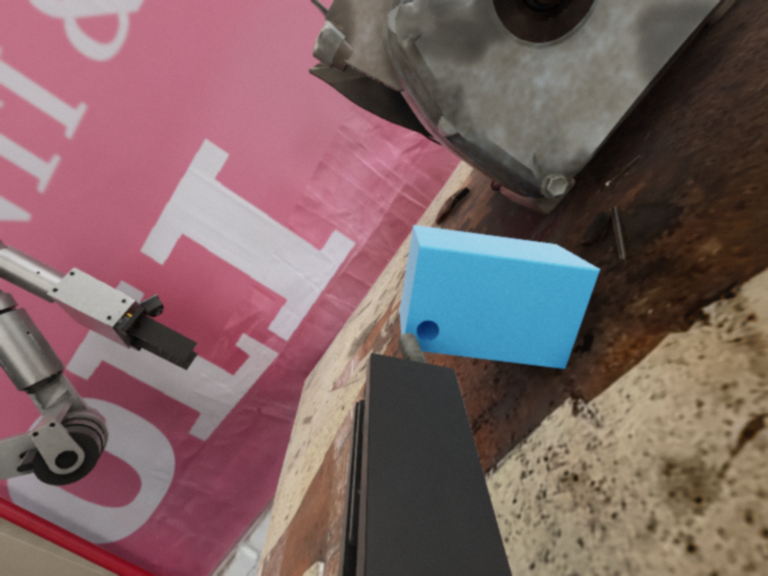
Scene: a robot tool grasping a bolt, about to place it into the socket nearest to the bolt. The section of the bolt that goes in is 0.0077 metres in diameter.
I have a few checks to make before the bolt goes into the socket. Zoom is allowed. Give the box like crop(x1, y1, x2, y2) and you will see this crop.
crop(350, 270, 460, 380)
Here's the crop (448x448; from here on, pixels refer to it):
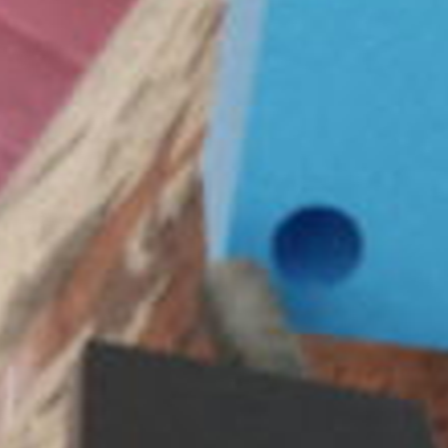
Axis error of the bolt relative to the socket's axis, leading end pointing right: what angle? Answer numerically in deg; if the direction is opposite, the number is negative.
-10
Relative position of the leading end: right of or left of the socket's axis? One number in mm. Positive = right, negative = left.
-9.4
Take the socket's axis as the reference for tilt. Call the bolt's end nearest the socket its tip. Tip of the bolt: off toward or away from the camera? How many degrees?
Toward, 13°
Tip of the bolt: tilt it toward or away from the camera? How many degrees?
Away, 13°
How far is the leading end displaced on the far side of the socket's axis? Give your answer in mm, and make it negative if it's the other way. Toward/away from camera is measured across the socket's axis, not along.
+0.5
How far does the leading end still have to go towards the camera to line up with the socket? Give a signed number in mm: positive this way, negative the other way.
+0.5
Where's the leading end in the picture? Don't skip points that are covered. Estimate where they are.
(232, 285)
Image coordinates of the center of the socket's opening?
(317, 247)
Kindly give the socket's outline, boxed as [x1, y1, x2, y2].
[271, 205, 363, 287]
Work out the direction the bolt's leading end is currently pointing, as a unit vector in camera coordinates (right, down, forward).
[-0.20, -0.51, 0.84]
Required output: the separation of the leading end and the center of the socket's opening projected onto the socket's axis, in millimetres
4.9
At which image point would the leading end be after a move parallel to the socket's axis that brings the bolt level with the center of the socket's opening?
(230, 263)
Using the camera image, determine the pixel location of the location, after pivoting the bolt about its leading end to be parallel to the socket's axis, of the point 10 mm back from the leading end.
(237, 335)
